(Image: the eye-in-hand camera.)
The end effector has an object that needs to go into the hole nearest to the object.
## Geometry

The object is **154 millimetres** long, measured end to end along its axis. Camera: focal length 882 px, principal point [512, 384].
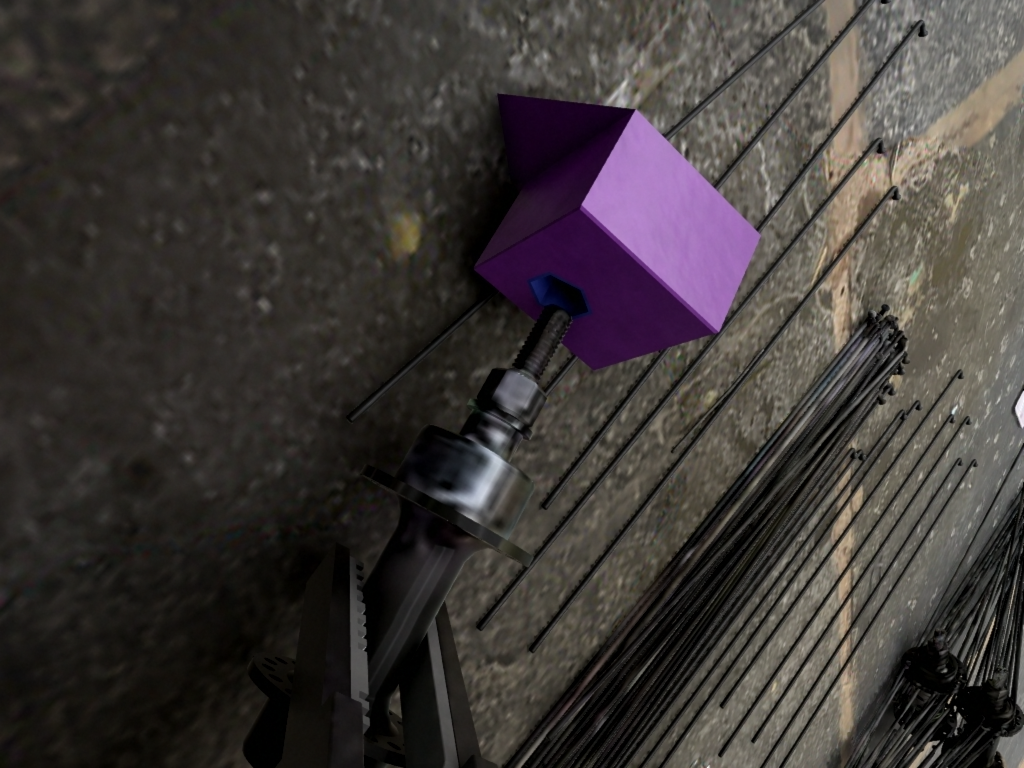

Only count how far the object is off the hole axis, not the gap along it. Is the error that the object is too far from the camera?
Yes

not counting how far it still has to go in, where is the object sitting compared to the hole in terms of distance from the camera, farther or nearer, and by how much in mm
farther, 2 mm

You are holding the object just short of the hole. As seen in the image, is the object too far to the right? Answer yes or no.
Yes

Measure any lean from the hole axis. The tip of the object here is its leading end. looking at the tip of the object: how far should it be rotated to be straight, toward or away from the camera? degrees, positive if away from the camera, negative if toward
+14.6°

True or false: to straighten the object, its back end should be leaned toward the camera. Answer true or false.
true
